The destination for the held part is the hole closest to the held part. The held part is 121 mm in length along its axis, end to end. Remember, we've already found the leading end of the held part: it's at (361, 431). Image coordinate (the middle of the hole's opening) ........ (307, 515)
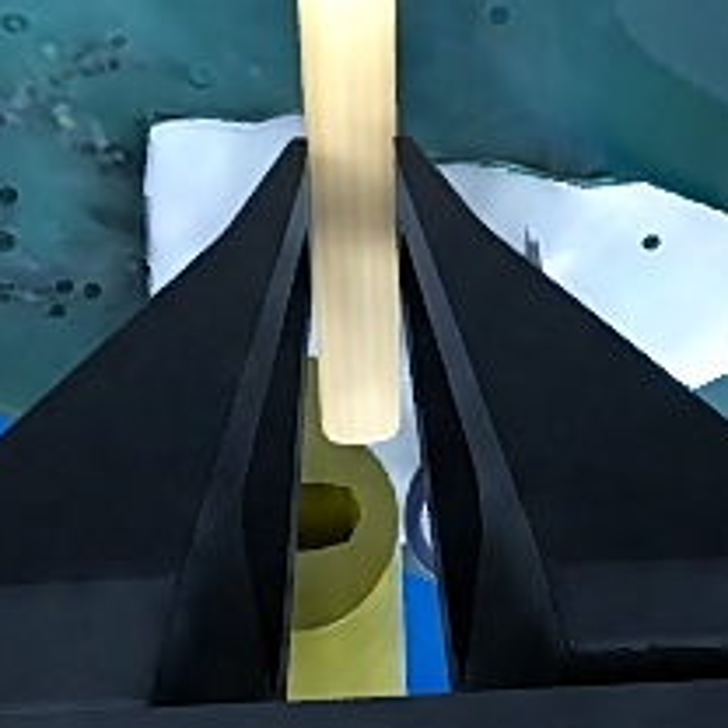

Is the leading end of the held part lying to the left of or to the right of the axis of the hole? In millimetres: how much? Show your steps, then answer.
Leading end at (361, 431), hole at (307, 515)
Gap along the axis ≈ 17.4 mm
Pushed straight in, it lands at (365, 494)
Its miss has a component of 59.8 px right
Scale that way ≈ 5.12 px/mm
Offset = 59.8 / 5.12 = 11.7 mm
=> right, 11.7 mm
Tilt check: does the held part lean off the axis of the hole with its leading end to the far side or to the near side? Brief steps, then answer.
If it were straight, the held part would be seen about 36° from end-on
It's seen about 41° from end-on
Its tail end leans 41 - 36 = 5° to the far side, so its leading end points to the near side
=> near side
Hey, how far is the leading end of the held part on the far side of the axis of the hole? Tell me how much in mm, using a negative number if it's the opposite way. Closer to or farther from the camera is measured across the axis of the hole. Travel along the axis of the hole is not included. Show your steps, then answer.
Leading end at (361, 431), hole at (307, 515)
Gap along the axis ≈ 17.4 mm
Pushed straight in, it lands at (365, 494)
Its miss has a component of 11.3 px to the far side
Scale that way ≈ 5.55 px/mm
Offset = 11.3 / 5.55 = 2.0 mm
=> +2.0
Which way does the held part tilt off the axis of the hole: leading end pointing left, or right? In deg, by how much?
left, 2°
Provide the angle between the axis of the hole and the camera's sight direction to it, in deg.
32°
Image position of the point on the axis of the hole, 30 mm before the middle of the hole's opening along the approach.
(295, 401)
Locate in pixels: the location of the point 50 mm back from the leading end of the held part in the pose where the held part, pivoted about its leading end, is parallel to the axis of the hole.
(347, 214)
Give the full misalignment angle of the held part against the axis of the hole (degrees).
5°
